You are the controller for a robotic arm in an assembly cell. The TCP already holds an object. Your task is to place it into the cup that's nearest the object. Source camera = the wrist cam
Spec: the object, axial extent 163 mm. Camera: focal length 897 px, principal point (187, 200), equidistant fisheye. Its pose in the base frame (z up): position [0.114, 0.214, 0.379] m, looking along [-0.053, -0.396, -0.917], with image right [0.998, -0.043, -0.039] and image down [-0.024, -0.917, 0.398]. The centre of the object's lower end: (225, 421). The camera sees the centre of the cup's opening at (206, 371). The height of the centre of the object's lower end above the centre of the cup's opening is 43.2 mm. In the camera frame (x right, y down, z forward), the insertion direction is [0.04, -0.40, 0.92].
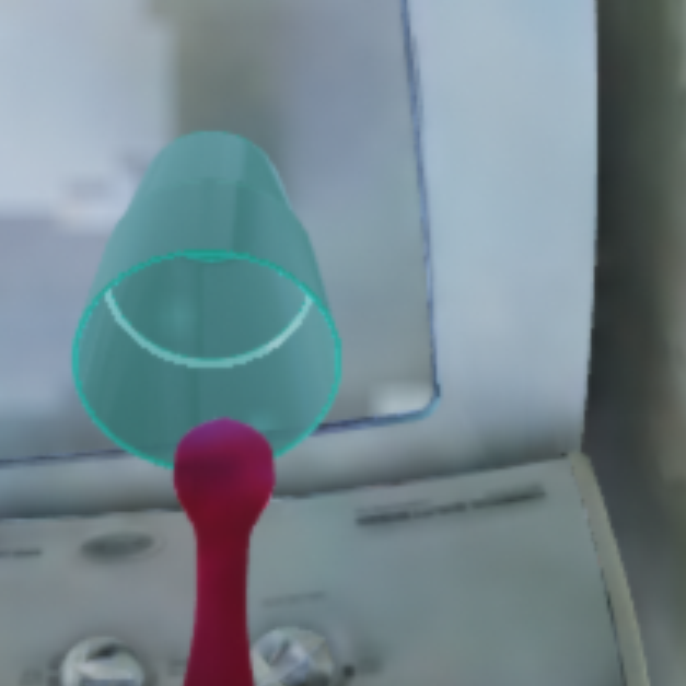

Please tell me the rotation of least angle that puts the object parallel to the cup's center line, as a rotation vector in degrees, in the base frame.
[5, 1, 0]
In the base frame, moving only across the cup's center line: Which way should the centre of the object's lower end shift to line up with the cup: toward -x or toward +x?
-x
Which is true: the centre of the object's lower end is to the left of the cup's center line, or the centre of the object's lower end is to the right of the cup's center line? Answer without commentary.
right
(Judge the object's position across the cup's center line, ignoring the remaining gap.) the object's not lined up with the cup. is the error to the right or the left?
to the right
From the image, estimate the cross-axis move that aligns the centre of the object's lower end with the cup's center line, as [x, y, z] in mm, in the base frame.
[-6.3, -12.9, 0.0]
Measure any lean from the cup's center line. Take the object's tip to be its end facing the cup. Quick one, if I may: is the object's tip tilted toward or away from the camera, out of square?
Away
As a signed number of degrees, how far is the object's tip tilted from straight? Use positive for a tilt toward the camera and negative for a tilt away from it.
-4.9°
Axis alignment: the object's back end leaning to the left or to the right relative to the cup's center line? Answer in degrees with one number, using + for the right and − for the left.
-0.9
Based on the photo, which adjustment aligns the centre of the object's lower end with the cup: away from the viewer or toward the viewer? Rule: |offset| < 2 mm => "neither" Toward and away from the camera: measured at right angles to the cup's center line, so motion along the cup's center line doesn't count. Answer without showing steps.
away
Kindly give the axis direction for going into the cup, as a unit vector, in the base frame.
[0.00, 0.00, -1.00]
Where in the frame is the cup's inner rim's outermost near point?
(208, 255)
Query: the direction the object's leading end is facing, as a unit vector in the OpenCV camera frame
[0.05, -0.32, 0.95]
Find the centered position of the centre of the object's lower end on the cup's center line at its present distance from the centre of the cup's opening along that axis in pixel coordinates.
(203, 458)
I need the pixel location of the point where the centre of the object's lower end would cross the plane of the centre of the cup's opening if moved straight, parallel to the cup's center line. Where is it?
(226, 336)
